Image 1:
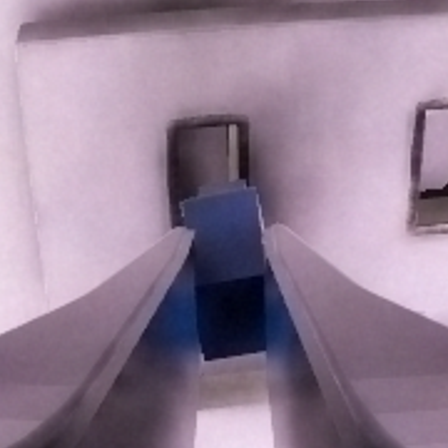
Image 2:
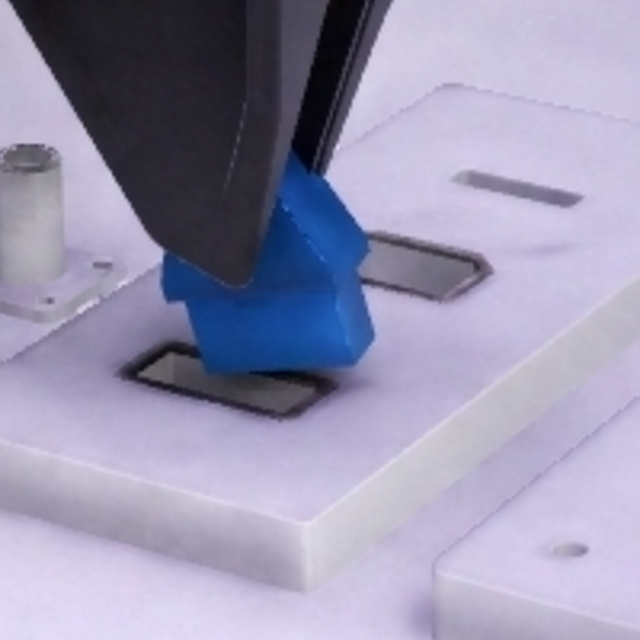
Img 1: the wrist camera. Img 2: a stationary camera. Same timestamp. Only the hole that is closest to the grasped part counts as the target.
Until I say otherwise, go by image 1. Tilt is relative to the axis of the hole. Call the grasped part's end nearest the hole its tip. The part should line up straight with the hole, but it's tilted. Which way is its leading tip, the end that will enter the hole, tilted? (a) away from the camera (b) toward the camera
a
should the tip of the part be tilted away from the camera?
no
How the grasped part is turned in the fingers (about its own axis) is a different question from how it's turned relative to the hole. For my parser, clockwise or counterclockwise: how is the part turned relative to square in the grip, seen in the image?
counterclockwise
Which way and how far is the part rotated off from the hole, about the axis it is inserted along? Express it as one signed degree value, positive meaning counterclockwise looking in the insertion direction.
+9°
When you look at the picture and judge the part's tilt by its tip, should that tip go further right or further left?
The tip should go further left.
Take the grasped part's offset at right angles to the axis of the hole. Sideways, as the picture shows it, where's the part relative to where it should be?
Too far right
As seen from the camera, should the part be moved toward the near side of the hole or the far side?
near
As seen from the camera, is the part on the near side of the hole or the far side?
far
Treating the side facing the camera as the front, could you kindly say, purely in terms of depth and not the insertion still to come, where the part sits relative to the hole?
Behind it
